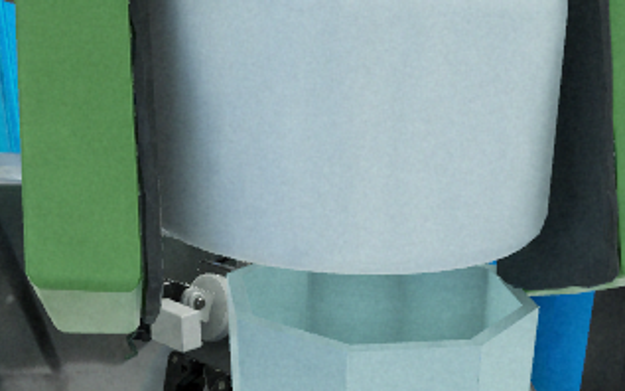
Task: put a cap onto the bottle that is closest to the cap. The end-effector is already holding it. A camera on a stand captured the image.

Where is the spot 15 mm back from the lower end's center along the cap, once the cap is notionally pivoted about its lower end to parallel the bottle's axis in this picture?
[350, 31]
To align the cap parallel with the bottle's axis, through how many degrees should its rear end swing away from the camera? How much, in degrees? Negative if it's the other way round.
0
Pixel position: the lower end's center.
[347, 216]
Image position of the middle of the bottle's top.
[380, 289]
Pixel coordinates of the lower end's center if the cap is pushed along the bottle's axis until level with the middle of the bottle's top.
[347, 290]
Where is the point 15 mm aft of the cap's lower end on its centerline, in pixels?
[351, 31]
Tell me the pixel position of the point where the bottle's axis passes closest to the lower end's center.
[382, 216]
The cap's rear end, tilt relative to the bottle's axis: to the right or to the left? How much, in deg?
Right, 1°
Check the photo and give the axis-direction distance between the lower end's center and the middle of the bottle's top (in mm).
6.8 mm
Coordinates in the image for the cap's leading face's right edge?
[540, 227]
